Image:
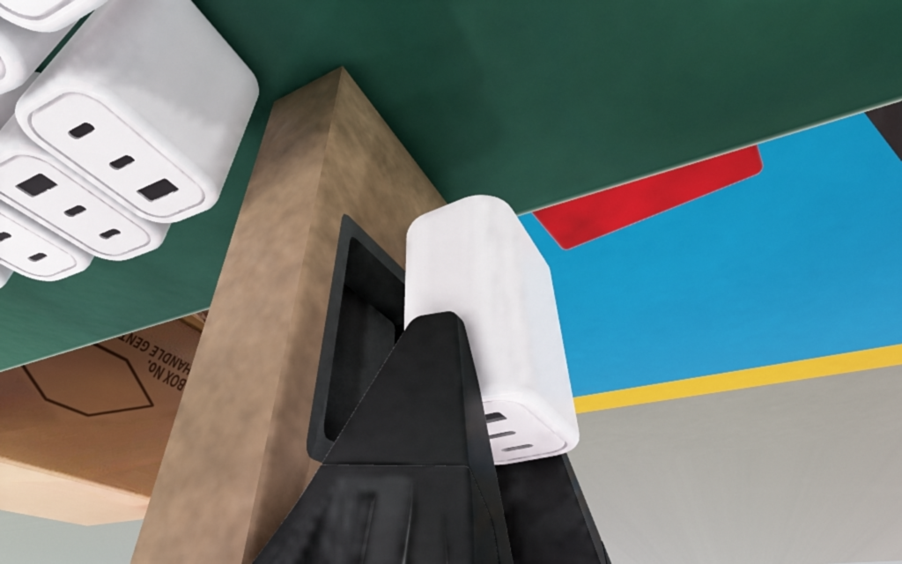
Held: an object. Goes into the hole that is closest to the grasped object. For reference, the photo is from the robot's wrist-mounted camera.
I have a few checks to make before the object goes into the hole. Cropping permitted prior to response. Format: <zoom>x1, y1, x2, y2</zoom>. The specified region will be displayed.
<zoom>230, 124, 670, 564</zoom>
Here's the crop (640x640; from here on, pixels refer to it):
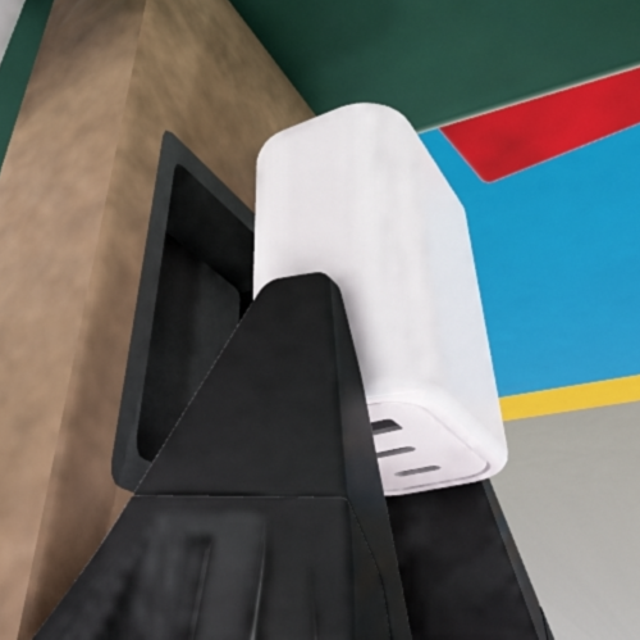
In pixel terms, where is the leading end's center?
(300, 326)
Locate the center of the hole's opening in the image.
(236, 344)
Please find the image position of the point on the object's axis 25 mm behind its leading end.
(432, 288)
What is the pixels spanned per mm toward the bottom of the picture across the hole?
5.3
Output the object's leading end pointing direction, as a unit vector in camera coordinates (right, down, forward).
[-0.88, 0.30, 0.37]
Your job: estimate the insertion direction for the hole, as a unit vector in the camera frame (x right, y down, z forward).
[-0.89, 0.26, 0.38]
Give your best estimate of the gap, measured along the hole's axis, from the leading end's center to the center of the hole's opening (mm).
15 mm
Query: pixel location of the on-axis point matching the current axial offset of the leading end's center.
(306, 327)
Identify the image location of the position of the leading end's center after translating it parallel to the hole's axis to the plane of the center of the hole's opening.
(229, 343)
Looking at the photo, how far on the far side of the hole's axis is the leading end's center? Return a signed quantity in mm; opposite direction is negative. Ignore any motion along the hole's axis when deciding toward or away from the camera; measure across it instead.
-2
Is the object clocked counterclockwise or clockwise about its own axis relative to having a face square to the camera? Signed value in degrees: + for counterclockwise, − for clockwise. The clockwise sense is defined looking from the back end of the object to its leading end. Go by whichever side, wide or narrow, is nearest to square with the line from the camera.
-31
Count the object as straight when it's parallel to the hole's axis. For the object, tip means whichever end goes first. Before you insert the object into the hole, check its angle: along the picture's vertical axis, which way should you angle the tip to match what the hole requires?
Up
